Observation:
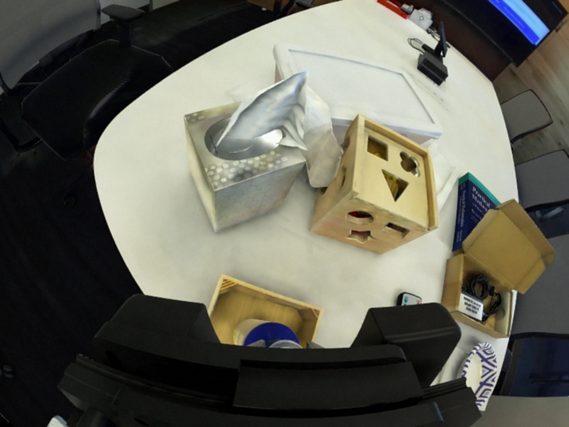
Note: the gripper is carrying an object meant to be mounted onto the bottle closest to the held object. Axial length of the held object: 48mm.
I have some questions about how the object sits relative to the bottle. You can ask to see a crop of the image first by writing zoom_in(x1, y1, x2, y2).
zoom_in(220, 310, 320, 410)
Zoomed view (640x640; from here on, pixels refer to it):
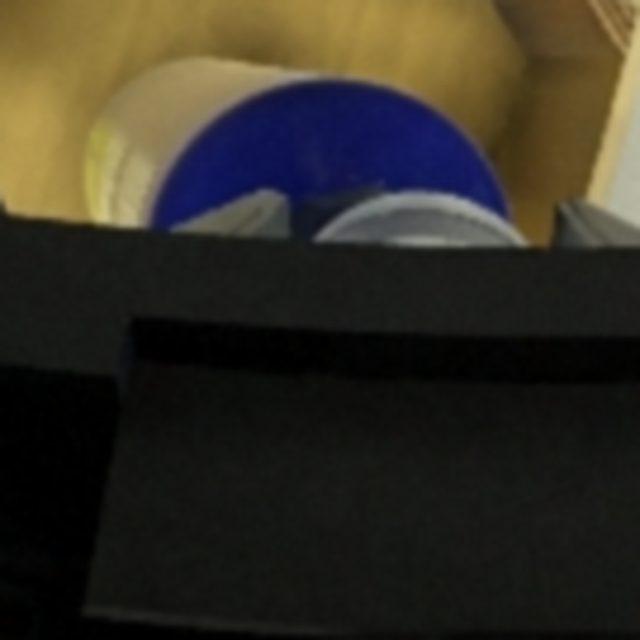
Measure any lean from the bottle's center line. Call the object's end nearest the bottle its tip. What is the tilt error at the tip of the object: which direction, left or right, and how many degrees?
Right, 15°
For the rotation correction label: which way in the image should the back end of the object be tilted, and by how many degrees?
Right, 15°
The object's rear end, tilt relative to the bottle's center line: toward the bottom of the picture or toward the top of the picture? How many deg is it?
0°
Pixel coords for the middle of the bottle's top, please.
(379,289)
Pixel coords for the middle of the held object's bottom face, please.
(419,318)
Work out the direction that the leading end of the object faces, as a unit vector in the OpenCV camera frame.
[0.00, 0.40, 0.92]
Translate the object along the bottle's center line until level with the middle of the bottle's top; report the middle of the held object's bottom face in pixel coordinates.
(380,294)
